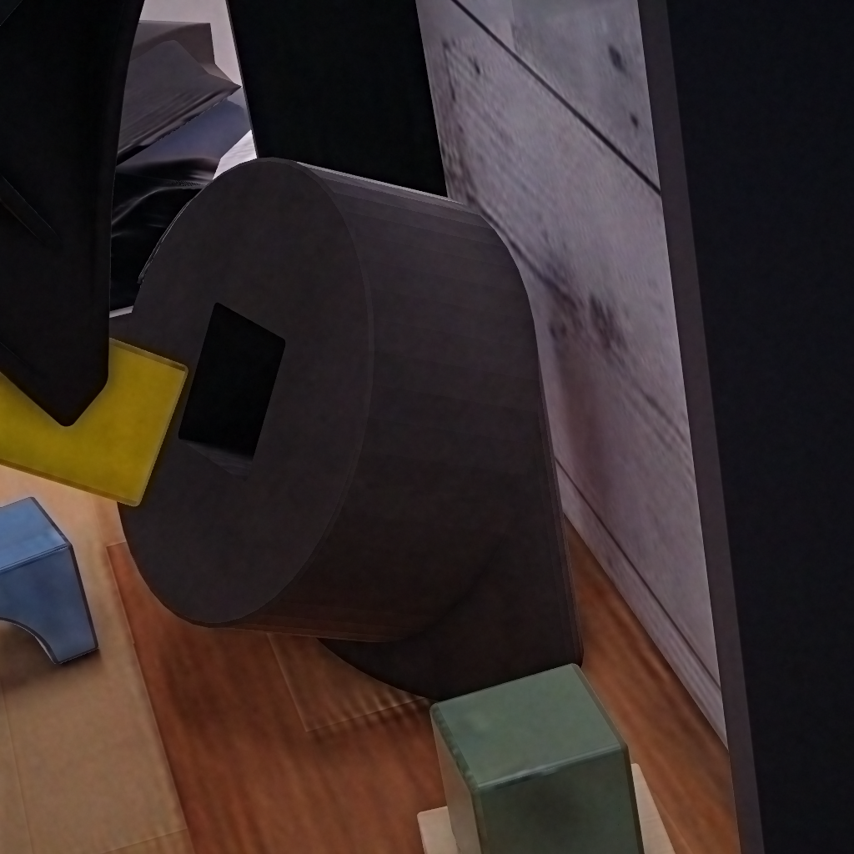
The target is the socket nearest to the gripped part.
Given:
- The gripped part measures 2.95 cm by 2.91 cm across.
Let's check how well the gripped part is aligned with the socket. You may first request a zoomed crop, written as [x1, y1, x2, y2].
[0, 280, 470, 750]
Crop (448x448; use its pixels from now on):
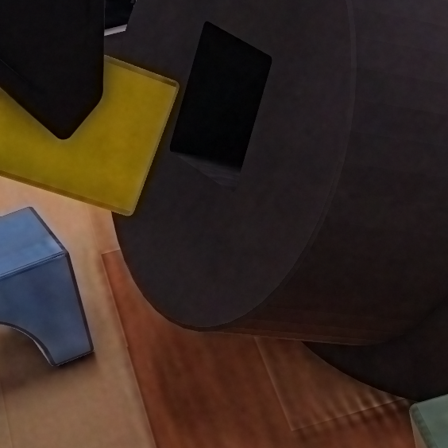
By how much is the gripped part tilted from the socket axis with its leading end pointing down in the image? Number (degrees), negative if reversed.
9
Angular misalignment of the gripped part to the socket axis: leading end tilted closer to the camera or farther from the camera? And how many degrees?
3° farther
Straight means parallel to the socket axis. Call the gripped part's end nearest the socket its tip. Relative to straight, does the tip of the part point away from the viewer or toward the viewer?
away
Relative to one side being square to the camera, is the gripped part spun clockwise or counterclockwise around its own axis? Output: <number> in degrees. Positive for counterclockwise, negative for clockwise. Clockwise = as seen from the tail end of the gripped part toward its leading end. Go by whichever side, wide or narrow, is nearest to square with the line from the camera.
-2
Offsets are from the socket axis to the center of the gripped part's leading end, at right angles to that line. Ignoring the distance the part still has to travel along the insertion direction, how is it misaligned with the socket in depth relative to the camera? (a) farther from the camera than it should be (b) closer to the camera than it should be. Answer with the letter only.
b
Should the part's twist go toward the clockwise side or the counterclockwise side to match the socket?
clockwise
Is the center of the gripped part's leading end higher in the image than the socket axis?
no
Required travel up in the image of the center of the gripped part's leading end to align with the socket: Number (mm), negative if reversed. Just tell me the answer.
9.7
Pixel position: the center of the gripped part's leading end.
(123, 136)
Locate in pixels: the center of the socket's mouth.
(219, 105)
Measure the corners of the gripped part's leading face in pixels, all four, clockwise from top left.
(113, 58), (183, 83), (133, 218), (66, 186)
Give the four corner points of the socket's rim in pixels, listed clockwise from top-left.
(205, 19), (273, 57), (234, 194), (168, 150)
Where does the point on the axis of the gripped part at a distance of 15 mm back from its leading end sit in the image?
(64, 116)
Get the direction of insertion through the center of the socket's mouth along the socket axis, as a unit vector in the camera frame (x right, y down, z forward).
[0.79, 0.13, 0.60]
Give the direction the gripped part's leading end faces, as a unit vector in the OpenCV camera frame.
[0.72, 0.27, 0.63]
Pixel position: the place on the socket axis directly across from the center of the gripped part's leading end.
(121, 89)
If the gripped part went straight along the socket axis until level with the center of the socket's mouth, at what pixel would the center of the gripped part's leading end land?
(222, 151)
